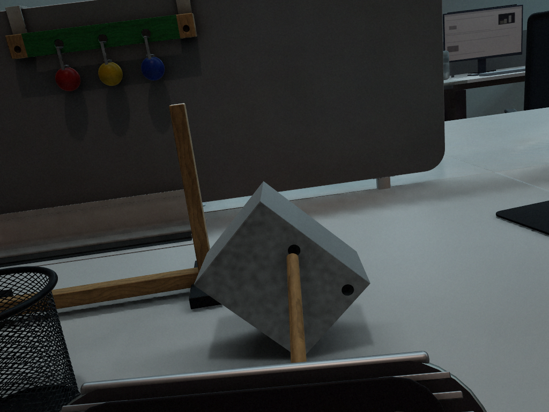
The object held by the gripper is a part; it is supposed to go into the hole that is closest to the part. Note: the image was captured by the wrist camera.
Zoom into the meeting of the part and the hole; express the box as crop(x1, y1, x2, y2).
crop(240, 210, 340, 310)
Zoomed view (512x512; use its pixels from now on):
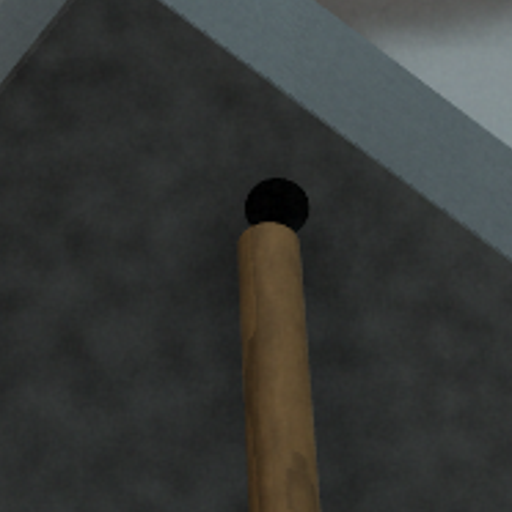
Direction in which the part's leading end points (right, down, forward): [-0.01, -0.54, 0.84]
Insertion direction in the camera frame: [0.01, -0.27, 0.96]
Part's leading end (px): [268, 241]
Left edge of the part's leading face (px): [236, 243]
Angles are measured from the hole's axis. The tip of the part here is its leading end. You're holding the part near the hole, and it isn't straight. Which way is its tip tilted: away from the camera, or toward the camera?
toward
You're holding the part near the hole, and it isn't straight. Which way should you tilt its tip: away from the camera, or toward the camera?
away
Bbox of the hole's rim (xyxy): [244, 178, 309, 238]
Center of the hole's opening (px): [277, 208]
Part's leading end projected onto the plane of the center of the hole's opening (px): [264, 190]
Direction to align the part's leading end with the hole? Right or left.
Right
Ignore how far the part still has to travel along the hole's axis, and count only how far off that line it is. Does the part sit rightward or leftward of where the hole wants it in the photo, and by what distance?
Leftward, 1.5 mm
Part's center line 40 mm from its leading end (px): [281, 463]
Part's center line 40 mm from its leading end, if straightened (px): [276, 374]
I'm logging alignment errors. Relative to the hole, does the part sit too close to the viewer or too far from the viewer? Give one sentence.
It sits too close to the viewer.
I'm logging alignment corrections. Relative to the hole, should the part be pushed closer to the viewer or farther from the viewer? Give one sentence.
It should be pushed farther from the viewer.
